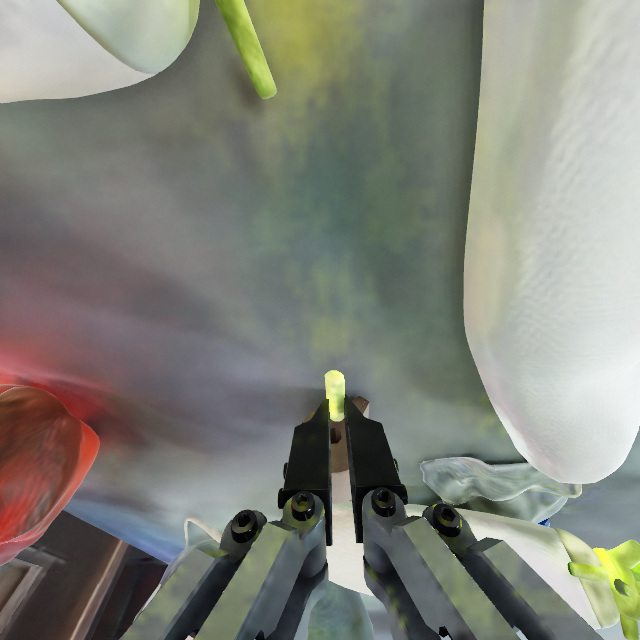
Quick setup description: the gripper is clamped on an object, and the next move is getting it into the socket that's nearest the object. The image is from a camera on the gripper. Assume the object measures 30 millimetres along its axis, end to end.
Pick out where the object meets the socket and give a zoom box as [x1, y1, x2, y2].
[260, 340, 400, 480]
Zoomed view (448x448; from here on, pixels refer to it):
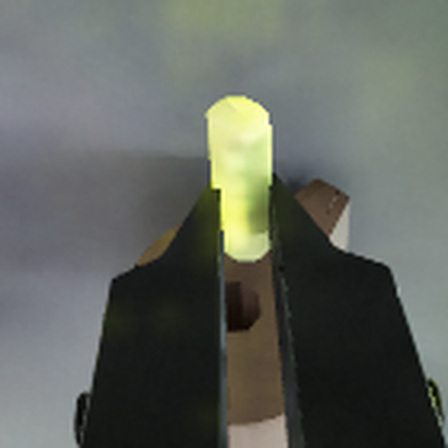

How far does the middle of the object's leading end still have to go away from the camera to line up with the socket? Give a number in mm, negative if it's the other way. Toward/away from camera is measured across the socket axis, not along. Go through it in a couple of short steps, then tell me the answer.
Leading end at (245, 243), socket at (233, 306)
Gap along the axis ≈ 26.6 mm
Pushed straight in, it lands at (249, 335)
Its miss has a component of 29.6 px toward the camera
Scale that way ≈ 5.35 px/mm
Offset = 29.6 / 5.35 = 5.5 mm
Answer: 5.5

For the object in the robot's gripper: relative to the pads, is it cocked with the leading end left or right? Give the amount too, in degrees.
0°

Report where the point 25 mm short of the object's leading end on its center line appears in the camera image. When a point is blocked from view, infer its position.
(240, 134)

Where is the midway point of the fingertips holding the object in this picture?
(243, 181)

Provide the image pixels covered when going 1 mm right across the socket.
5.5

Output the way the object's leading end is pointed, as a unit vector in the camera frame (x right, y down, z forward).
[0.07, 0.82, 0.57]

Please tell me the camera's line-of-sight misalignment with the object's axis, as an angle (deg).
35°

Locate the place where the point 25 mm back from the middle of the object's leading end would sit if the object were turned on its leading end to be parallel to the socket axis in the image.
(241, 135)
